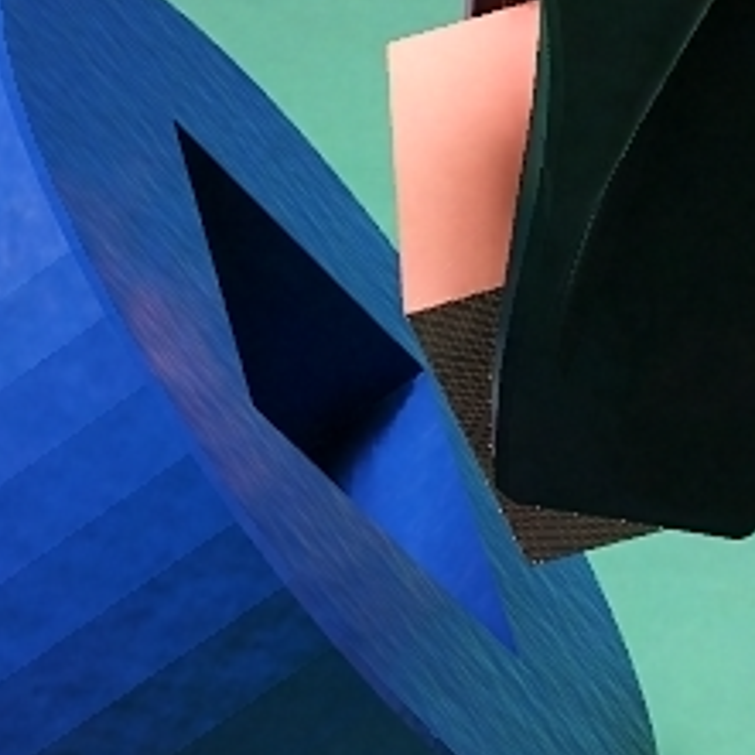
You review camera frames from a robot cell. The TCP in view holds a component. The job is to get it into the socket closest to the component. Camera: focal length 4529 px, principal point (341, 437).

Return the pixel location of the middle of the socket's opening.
(344, 386)

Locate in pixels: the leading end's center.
(456, 305)

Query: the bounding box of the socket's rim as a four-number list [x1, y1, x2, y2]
[172, 116, 520, 660]

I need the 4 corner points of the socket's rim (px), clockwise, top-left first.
(172, 116), (424, 369), (520, 660), (252, 406)

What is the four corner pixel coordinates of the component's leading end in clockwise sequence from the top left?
(385, 42), (505, 296), (527, 569), (401, 315)

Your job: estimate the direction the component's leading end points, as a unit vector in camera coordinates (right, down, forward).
[-0.94, 0.26, 0.22]

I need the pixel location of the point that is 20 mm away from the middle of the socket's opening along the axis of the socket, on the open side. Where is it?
(552, 243)

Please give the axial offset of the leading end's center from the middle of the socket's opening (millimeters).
10 mm

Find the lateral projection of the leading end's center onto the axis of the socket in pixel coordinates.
(450, 313)

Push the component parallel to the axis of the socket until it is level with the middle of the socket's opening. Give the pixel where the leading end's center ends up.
(351, 377)

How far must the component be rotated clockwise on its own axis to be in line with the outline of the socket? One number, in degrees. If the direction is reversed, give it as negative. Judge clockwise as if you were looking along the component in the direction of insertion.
0.9

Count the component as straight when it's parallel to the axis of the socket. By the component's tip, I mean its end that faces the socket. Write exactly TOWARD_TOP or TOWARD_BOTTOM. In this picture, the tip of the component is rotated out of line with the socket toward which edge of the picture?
TOWARD_TOP

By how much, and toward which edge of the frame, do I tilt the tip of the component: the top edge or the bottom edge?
18.5° toward the bottom edge

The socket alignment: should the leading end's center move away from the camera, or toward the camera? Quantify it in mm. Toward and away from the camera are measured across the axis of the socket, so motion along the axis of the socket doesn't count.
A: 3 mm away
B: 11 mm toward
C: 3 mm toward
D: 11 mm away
C

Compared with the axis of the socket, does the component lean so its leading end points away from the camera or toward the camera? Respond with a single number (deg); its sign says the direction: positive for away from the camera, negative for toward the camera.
-1.1
